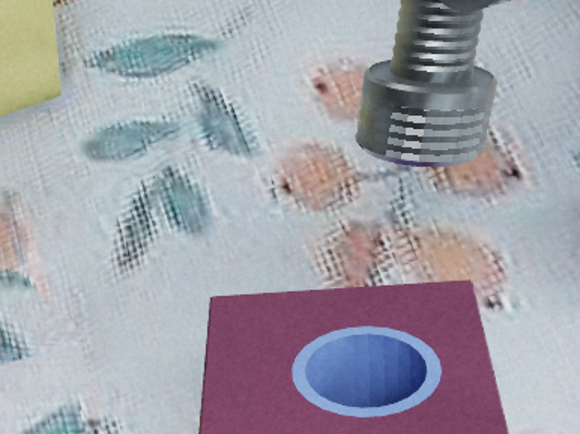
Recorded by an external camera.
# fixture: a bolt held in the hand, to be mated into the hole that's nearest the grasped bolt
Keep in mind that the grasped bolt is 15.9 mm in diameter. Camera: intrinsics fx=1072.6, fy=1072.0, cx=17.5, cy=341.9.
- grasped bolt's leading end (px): (417, 149)
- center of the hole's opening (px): (365, 369)
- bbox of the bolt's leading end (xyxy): [353, 130, 483, 170]
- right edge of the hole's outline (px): (427, 369)
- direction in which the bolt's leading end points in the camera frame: [0.02, 0.88, 0.48]
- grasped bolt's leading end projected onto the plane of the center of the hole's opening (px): (416, 363)
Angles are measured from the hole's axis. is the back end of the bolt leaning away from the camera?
yes
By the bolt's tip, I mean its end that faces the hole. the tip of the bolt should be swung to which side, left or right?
right
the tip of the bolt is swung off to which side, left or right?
left
